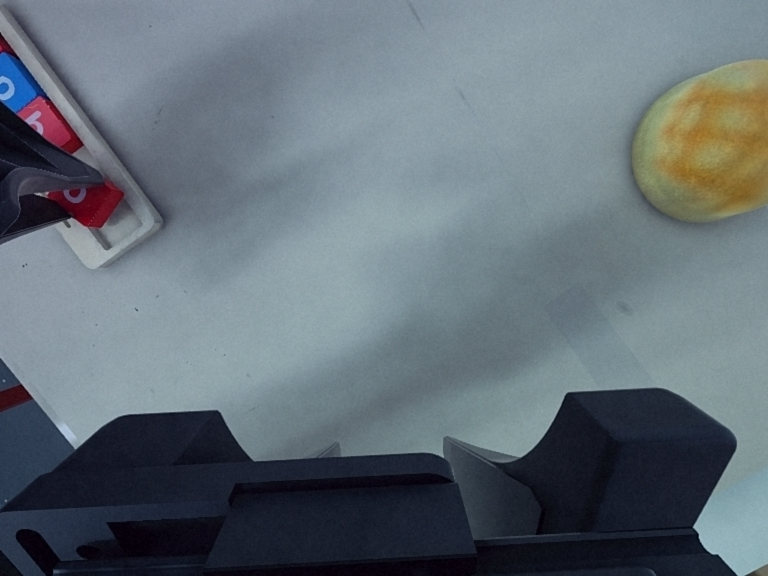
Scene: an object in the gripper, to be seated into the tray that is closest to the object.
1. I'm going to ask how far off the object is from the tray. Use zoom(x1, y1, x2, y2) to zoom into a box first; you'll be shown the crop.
zoom(0, 90, 210, 300)
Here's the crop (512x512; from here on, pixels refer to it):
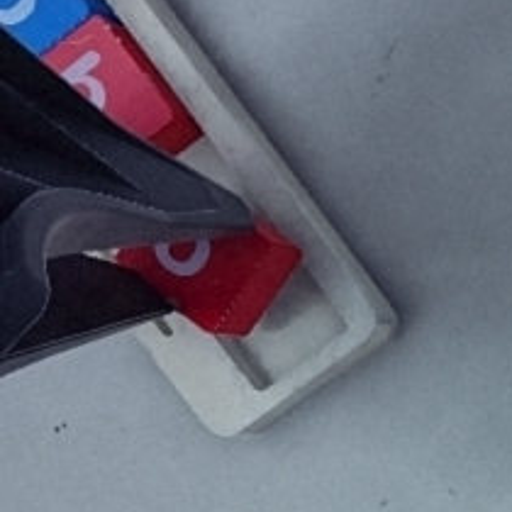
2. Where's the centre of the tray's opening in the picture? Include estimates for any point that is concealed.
(225, 257)
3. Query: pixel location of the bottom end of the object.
(228, 260)
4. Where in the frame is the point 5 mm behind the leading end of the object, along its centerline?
(209, 256)
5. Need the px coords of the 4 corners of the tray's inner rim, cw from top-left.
(97, 186), (192, 113), (351, 327), (258, 395)
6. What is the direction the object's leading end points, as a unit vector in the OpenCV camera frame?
[0.00, -0.11, 0.99]
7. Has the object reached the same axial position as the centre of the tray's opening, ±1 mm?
Yes
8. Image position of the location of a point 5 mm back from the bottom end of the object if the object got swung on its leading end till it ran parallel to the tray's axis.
(209, 256)
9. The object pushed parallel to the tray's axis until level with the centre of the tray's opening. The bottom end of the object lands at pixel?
(230, 261)
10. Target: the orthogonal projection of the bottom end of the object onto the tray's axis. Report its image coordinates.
(223, 256)
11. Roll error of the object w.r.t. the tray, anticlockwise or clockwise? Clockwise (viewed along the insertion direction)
Anticlockwise
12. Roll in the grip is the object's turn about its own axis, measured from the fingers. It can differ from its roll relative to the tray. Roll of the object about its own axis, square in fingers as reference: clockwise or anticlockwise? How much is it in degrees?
Anticlockwise, 9.9 deg
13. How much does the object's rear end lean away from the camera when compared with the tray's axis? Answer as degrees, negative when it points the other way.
-0.2
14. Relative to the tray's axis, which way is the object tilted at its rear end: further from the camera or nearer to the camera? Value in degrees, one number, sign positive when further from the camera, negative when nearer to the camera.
-0.2
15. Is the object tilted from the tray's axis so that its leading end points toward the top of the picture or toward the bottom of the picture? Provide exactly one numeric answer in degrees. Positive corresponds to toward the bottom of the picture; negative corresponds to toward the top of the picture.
-0.1
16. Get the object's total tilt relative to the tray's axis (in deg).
0.2 deg
